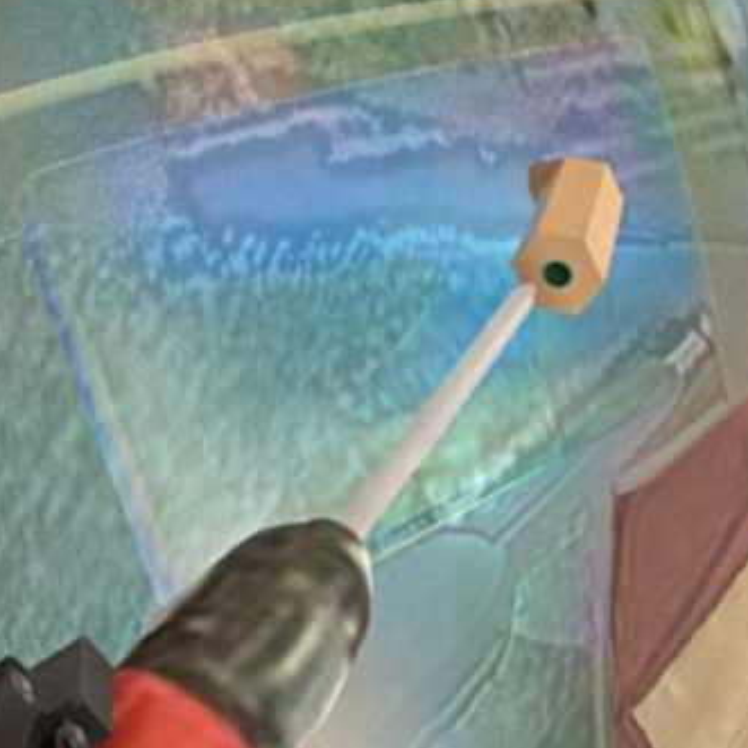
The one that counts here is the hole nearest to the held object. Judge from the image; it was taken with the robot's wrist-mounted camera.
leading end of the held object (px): (531, 286)
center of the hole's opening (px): (557, 274)
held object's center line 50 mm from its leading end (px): (445, 405)
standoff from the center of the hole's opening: 2.4 mm
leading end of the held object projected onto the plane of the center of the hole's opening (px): (533, 282)
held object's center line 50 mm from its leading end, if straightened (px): (487, 398)

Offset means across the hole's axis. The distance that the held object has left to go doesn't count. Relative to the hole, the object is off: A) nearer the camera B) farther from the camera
B

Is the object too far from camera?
Yes

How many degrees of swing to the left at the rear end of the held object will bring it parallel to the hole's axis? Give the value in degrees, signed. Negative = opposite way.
-9

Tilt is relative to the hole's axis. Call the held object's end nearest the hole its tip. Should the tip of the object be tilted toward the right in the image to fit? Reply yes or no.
no

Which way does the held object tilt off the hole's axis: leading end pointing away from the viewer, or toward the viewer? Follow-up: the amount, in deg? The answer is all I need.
toward, 7°

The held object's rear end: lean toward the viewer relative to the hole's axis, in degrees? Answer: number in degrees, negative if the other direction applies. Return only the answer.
-7
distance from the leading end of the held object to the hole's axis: 6.5 mm
